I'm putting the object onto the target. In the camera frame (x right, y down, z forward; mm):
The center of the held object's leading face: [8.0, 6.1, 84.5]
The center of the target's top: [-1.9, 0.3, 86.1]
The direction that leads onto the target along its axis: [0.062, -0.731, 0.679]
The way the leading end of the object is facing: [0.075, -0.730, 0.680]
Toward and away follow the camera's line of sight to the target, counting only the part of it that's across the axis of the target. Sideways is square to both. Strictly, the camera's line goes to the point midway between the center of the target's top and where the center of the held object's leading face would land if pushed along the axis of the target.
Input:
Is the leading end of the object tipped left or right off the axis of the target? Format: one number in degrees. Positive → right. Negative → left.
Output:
+1

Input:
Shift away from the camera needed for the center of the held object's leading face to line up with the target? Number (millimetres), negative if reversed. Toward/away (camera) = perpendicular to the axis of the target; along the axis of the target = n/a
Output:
-2.7

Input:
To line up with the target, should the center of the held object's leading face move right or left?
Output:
Left
